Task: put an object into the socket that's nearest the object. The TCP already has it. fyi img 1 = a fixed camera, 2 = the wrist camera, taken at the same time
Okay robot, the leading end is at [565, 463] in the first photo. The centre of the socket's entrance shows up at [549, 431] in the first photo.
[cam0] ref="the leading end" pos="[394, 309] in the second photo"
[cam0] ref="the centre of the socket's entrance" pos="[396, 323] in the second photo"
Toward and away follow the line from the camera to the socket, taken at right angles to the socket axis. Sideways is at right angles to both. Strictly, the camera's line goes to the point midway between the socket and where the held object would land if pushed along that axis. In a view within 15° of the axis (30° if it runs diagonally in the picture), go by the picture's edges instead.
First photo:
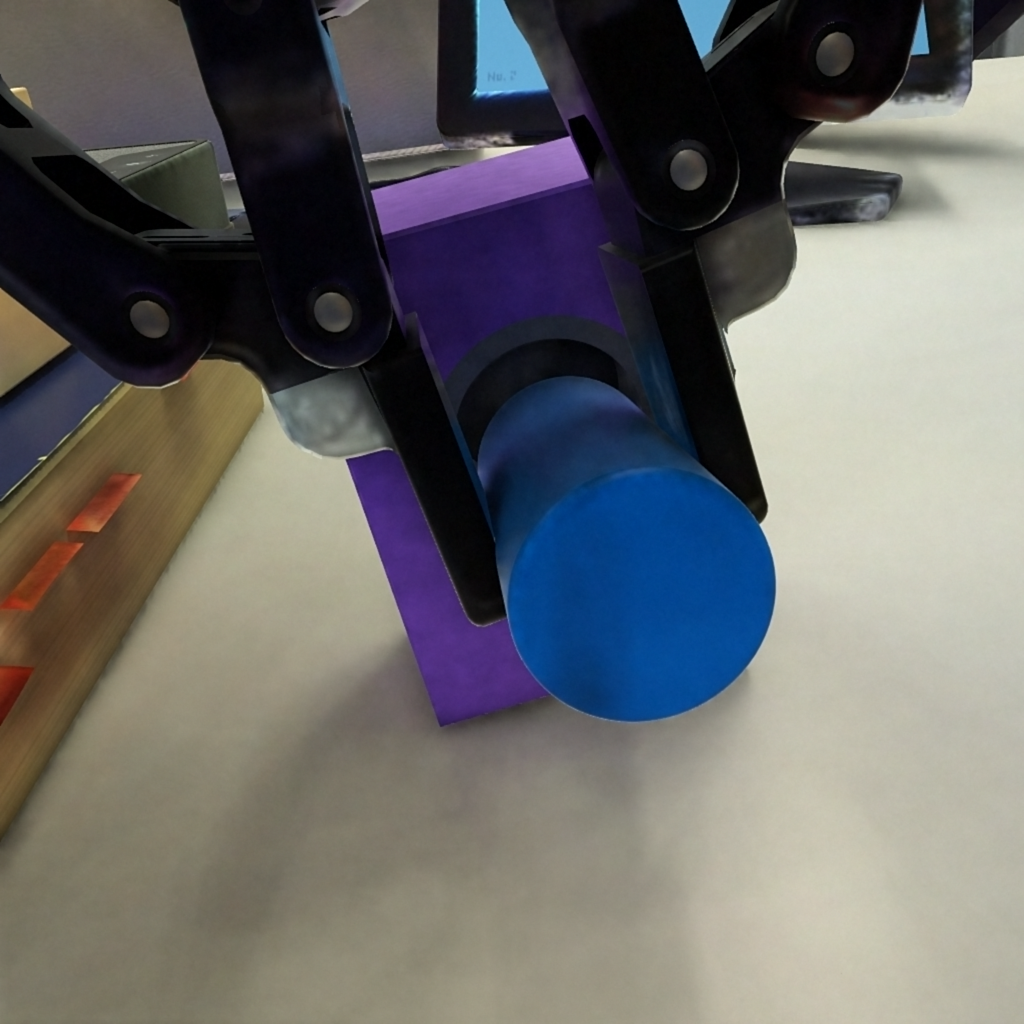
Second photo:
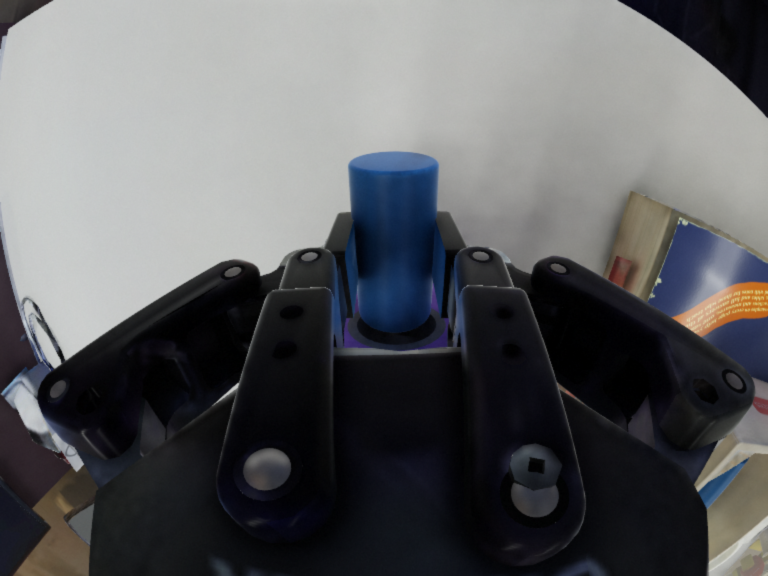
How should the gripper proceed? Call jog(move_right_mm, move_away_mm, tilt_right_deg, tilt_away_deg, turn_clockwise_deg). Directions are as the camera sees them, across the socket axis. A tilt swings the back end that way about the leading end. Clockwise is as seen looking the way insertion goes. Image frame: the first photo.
jog(0.0, -4.9, -1, 12, 0)
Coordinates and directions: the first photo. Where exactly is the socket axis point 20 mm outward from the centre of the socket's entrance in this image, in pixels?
[576, 484]
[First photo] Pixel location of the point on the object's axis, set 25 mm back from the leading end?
[590, 506]
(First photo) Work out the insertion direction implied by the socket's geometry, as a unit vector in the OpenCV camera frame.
[-0.16, -0.46, 0.87]
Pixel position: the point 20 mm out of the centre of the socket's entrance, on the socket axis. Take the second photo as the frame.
[395, 276]
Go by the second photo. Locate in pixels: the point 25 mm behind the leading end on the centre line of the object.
[394, 255]
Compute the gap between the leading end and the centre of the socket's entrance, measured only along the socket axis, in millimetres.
3.6 mm
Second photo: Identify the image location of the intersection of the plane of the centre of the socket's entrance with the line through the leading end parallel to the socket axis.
[395, 317]
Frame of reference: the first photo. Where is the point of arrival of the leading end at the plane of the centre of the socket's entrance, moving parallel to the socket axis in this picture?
[561, 454]
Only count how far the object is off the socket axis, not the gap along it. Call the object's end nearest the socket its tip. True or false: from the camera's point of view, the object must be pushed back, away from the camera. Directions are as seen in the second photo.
False
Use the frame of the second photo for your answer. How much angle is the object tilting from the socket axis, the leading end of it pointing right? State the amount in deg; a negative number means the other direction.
-0.5
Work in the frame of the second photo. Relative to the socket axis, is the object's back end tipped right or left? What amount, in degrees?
right, 0.5°
